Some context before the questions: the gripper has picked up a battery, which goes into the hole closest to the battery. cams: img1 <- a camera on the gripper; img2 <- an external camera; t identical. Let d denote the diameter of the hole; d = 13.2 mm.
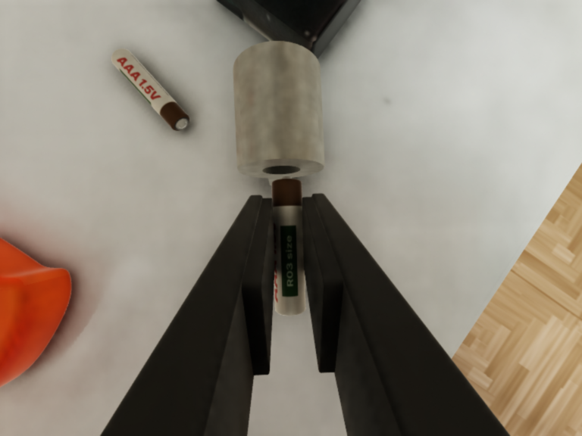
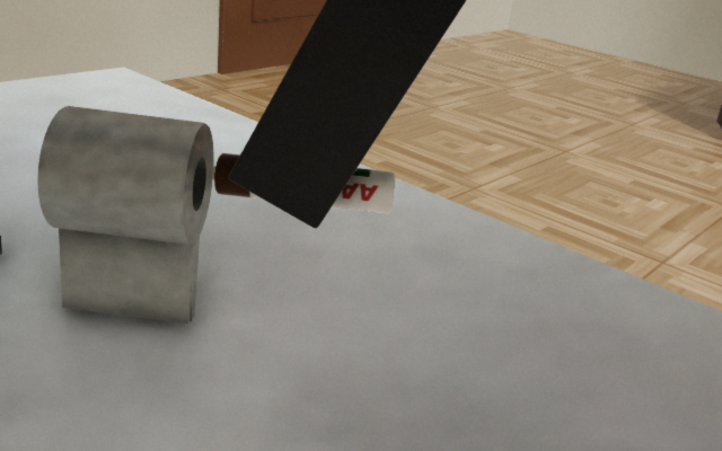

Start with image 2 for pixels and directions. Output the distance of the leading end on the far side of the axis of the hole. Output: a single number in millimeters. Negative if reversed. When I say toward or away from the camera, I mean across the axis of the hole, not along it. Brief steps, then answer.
Image 2: leading end at (213, 172), hole at (199, 184)
Image 1: leading end at (286, 177), hole at (281, 170)
Let g be the gap along the axis, d the offset away from image 2's camera, and s the offset downward in image 2
s ≈ -3.2 mm
In image 2 it looks 3.1 mm out along the axis: 0.97 g + 0.22 d = 3.1
In image 1 it looks 1.6 mm across the axis (right is positive): 0.93 d - 0.38 s = 1.6
Solving: g = 3.1 mm, d = 0.4 mm
Answer: 0.4
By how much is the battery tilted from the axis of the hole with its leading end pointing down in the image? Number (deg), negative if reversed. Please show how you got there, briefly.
Leading end at (213, 172)
30 mm back along its center line: (335, 186)
If it were straight, that would be at (335, 187)
The difference has a component of 1.3 px up in the image
At about 4.09 px/mm, that's 1.3 / 4.09 = 0.3 mm
Its back end leans asin(0.3 / 30) = 1° that way, so its leading end points down in the image
Answer: 1
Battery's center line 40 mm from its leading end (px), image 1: (290, 297)
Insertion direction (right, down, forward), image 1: [-0.04, -1.00, 0.01]
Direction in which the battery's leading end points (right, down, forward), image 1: [-0.03, -1.00, 0.03]
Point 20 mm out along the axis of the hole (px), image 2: (280, 194)
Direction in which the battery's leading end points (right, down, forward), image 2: [-0.99, -0.11, 0.03]
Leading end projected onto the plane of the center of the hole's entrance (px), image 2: (201, 171)
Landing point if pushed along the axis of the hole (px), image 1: (286, 168)
